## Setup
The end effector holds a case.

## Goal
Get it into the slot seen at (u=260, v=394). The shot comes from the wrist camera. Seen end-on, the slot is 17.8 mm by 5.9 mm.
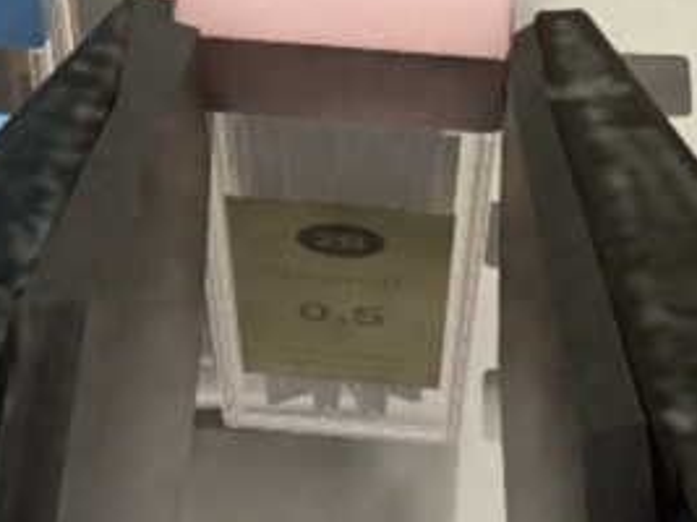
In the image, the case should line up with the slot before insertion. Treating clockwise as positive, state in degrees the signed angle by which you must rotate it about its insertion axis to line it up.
-3°

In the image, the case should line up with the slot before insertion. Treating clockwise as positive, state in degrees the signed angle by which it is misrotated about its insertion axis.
+3°

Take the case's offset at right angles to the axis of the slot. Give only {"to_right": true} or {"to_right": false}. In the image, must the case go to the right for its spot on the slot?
{"to_right": false}

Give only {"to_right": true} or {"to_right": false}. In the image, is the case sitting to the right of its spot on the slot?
{"to_right": true}

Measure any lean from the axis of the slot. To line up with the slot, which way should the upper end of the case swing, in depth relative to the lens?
Away from the lens

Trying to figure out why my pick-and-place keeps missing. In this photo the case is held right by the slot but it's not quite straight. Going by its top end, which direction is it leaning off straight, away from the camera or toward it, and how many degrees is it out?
Toward the camera, 4°

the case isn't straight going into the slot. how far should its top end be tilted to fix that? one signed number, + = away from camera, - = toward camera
+4°

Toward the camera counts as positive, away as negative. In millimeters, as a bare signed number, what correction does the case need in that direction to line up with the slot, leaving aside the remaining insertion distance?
-2

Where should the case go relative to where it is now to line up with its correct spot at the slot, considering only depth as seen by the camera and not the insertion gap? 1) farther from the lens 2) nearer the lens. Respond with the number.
1
